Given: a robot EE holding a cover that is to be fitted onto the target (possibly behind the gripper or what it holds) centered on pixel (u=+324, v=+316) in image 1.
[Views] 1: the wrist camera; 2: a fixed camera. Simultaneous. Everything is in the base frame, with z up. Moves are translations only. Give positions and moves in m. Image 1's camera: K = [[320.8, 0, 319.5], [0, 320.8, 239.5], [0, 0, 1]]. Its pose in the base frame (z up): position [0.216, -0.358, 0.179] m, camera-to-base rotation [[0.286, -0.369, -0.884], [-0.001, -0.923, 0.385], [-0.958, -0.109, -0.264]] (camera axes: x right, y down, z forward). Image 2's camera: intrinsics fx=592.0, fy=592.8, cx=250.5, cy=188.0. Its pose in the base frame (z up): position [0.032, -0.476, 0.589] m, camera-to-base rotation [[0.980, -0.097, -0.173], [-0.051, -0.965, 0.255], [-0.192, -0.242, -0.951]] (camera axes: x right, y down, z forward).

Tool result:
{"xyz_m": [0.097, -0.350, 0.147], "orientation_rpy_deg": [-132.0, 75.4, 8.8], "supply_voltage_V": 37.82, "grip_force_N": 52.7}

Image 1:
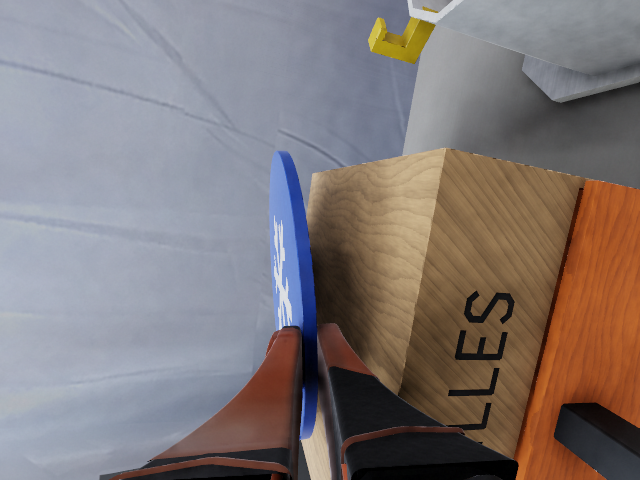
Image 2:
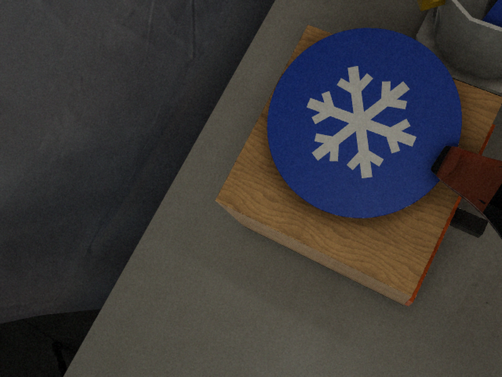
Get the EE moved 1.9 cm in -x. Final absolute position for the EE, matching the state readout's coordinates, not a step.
[0.078, -0.350, 0.147]
